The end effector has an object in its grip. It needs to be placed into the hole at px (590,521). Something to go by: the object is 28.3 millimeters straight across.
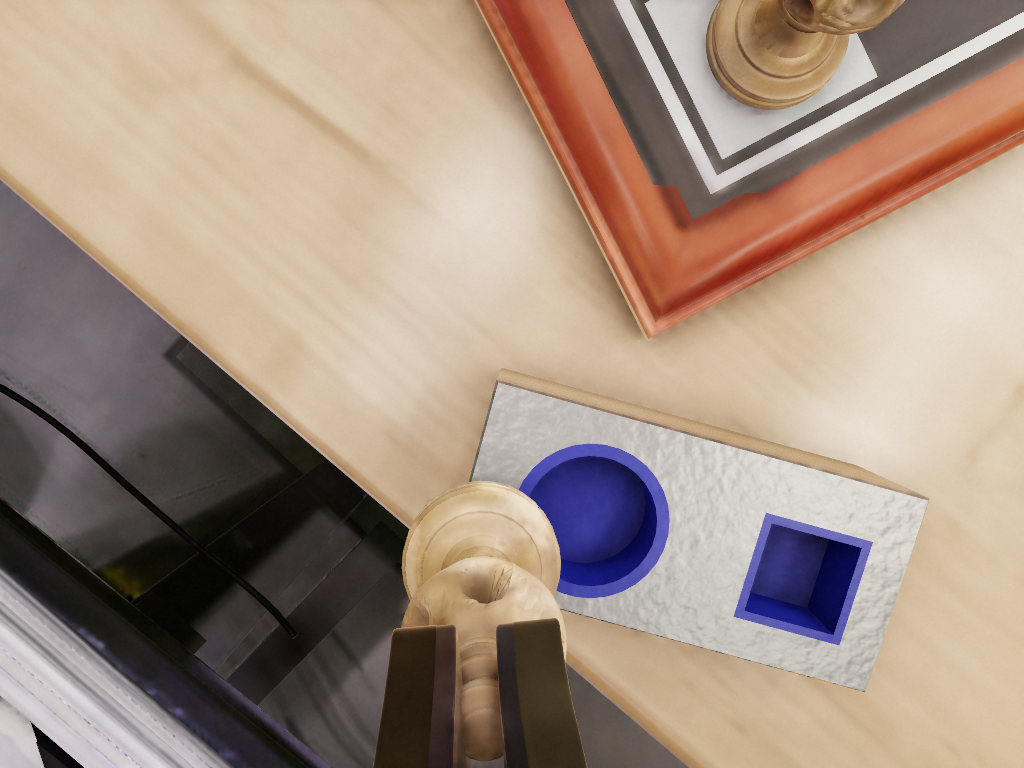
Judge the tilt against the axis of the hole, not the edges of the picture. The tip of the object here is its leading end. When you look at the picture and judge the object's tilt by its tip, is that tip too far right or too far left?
The tip is too far left.
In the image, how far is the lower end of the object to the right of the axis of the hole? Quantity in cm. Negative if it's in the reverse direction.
-2.2
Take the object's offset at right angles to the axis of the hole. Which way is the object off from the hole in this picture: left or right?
left
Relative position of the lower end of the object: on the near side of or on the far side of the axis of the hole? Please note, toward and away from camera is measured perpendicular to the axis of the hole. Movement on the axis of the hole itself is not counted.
Near side
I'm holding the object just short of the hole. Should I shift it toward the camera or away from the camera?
I should shift it away from the camera.
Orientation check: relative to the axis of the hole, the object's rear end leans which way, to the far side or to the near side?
Near side
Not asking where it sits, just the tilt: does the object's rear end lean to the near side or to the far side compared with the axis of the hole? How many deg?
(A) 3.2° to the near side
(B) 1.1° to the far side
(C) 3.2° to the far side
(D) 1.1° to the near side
A
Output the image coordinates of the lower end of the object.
[481, 555]
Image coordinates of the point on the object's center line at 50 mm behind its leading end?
[480, 660]
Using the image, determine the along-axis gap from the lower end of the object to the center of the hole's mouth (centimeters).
2.7 cm
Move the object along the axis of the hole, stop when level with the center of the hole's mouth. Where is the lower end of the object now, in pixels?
[488, 517]
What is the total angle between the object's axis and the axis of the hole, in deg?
4.5°
